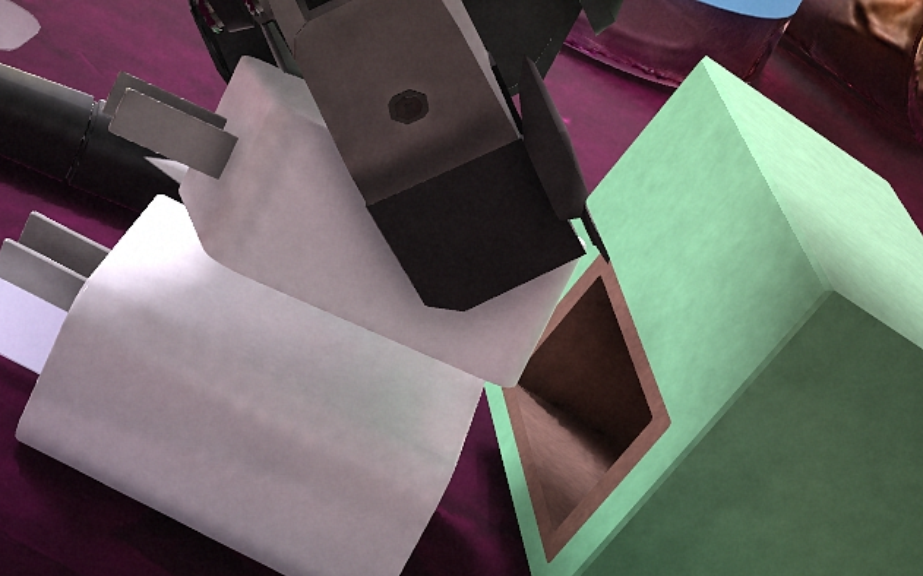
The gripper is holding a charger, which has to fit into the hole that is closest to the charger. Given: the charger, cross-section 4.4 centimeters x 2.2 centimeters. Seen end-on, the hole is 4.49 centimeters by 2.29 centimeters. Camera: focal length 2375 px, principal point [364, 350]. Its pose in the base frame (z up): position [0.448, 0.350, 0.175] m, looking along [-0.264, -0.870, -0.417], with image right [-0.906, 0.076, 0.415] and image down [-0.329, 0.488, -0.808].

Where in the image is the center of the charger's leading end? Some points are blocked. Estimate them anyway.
[521, 282]
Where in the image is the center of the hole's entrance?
[578, 397]
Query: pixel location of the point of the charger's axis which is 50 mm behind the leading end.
[202, 139]
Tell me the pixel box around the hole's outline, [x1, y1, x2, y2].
[512, 273, 653, 532]
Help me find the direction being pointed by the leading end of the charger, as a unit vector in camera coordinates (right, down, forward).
[0.88, 0.38, 0.28]
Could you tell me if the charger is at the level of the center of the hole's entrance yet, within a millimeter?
no
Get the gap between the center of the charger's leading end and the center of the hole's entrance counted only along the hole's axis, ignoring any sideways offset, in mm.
23.9 mm
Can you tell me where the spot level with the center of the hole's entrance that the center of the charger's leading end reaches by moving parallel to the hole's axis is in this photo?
[650, 363]
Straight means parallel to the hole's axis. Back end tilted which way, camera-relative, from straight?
Away from the camera.
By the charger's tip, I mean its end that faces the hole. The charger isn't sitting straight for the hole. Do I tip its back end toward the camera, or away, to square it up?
Toward
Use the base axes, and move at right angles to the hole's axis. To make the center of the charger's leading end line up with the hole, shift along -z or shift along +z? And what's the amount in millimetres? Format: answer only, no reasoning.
-z, 14.0 mm
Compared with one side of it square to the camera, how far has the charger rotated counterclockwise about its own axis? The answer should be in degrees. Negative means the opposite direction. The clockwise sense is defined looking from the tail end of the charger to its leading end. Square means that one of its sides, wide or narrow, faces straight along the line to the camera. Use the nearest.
-8
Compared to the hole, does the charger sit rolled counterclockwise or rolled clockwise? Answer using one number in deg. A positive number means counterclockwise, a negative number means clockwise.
13
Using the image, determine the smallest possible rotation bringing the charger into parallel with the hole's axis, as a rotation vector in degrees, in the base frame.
[0, -8, 1]
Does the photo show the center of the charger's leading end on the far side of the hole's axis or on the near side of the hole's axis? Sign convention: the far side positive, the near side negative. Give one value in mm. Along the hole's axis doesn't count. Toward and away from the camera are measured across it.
-14.6
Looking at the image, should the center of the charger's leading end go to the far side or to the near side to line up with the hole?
far side
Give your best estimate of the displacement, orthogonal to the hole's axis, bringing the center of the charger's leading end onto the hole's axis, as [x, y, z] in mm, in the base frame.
[2.8, -10.5, -14.0]
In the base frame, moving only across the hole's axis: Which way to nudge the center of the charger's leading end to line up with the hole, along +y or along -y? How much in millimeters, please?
-y, 10.5 mm
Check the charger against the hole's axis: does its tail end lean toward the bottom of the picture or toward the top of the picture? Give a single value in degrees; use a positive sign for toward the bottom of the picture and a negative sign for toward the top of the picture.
8
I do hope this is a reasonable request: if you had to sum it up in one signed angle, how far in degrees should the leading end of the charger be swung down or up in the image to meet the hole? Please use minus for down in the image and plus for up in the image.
-8°
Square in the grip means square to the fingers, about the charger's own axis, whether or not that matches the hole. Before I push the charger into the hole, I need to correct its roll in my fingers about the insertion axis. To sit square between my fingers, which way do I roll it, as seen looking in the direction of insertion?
Clockwise
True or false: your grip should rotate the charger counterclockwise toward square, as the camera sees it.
False
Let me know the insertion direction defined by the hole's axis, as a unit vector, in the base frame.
[-0.98, 0.00, -0.20]
